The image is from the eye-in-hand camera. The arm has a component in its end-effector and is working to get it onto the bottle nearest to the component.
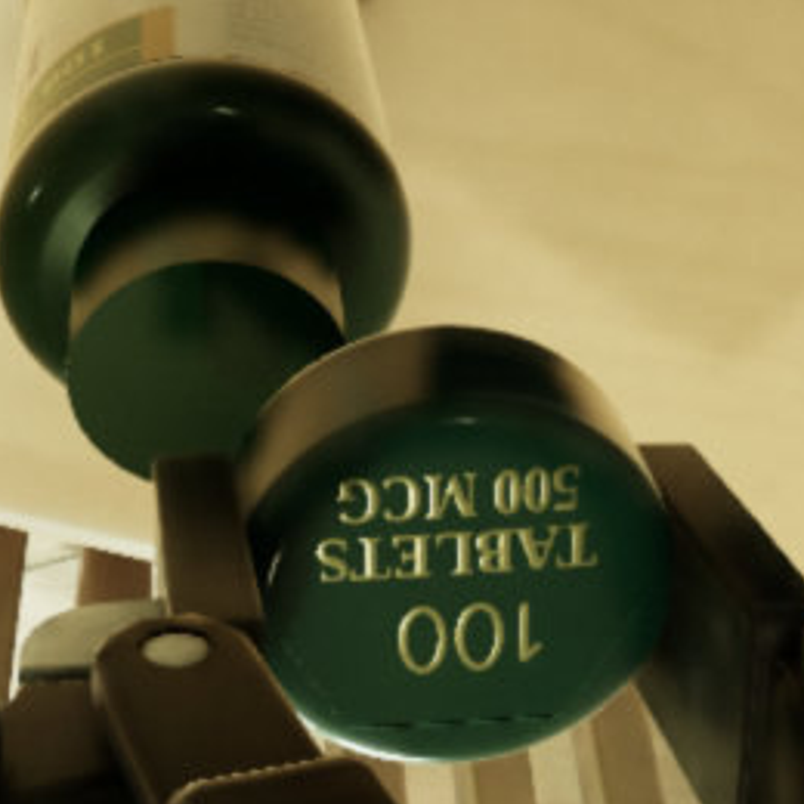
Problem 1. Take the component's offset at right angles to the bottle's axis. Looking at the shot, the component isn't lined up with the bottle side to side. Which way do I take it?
Left
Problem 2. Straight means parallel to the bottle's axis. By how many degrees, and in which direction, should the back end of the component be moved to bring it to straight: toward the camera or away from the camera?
5°, away from the camera
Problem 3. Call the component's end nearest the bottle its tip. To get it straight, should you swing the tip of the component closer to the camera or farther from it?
closer
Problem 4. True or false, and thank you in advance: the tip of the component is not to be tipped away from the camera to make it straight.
True
